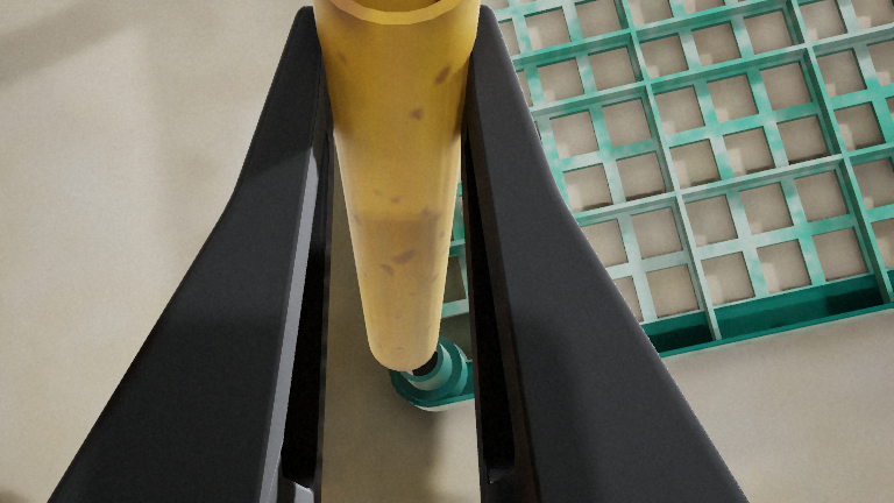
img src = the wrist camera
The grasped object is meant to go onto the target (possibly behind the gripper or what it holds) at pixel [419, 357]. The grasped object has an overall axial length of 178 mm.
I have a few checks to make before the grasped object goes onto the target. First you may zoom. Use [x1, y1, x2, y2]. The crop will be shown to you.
[320, 250, 480, 410]
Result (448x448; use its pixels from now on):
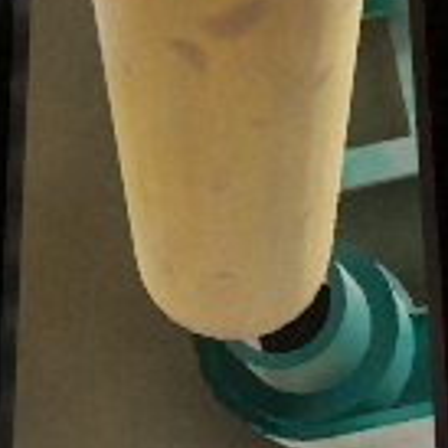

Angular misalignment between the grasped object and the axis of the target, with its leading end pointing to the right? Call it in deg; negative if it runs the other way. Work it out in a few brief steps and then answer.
Leading end at (233, 243)
50 mm back along its center line: (230, 101)
If it were straight, that would be at (138, 147)
The difference has a component of 89.5 px to the right
At about 11.93 px/mm, that's 89.5 / 11.93 = 7.5 mm
Its back end leans asin(7.5 / 50) = 9° that way, so its leading end points to the left
Answer: -9

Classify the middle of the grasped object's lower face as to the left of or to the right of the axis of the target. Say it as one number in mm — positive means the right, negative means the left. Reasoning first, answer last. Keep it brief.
Leading end at (233, 243), target at (278, 301)
Gap along the axis ≈ 36.5 mm
Pushed straight on, it lands at (283, 294)
Its miss has a component of 5.2 px to the right
Scale that way ≈ 8.75 px/mm
Offset = 5.2 / 8.75 = 0.6 mm
Answer: 0.6

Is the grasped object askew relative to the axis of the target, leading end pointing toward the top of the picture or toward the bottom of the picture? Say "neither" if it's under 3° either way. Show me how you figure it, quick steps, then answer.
Leading end at (233, 243)
50 mm back along its center line: (230, 101)
If it were straight, that would be at (138, 147)
The difference has a component of 46.5 px toward the top of the picture
At about 11.85 px/mm, that's 46.5 / 11.85 = 3.9 mm
Its back end leans asin(3.9 / 50) = 4° that way, so its leading end points toward the bottom of the picture
Answer: Down

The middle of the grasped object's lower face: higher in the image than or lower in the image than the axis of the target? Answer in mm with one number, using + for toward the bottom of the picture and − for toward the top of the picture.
-0.7

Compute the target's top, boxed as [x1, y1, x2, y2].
[211, 233, 346, 369]

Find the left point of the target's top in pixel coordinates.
(210, 302)

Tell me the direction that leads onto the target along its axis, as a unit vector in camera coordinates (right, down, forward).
[0.11, 0.24, 0.96]

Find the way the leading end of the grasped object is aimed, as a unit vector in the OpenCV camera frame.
[-0.04, 0.32, 0.95]

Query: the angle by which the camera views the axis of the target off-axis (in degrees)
11°

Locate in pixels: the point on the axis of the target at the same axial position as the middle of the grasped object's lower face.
(227, 250)
